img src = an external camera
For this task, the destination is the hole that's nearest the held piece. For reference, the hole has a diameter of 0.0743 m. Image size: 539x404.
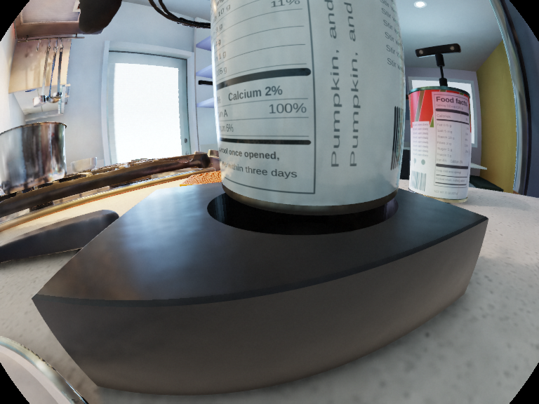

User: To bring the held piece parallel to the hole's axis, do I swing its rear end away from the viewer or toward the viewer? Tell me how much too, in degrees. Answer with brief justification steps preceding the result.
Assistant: If it were straight, the held piece would be seen about 81° from end-on
It's seen about 73° from end-on
Its rear end leans 81 - 73 = 8° toward the viewer, so its lower end points away from the viewer
Answer: 8 degrees away
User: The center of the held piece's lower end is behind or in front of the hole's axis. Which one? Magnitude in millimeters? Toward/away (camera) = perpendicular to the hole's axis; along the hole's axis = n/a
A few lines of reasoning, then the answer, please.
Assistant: Lower end at [310, 176], hole at [302, 196]
Gap along the axis ≈ 6.7 mm
Pushed straight in, it lands at [310, 192]
Its miss has a component of 4.3 px away from the viewer
Scale that way ≈ 0.56 px/mm
Offset = 4.3 / 0.56 = 7.7 mm
Answer: 7.7 mm behind
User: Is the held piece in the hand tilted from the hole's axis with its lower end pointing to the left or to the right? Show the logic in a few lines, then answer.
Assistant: Lower end at [310, 176]
50 mm back along its center line: [307, 56]
If it were straight, that would be at [304, 61]
The difference has a component of 3.8 px to the right
At about 2.45 px/mm, that's 3.8 / 2.45 = 1.6 mm
Its rear end leans asin(1.6 / 50) = 2° that way, so its lower end points to the left
Answer: left
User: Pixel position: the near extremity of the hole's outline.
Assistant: [299, 235]
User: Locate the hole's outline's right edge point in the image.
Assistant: [391, 195]
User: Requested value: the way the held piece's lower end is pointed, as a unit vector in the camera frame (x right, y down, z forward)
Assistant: [0.05, 0.92, 0.40]
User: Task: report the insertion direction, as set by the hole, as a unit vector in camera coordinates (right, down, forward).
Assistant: [0.05, 0.96, 0.26]
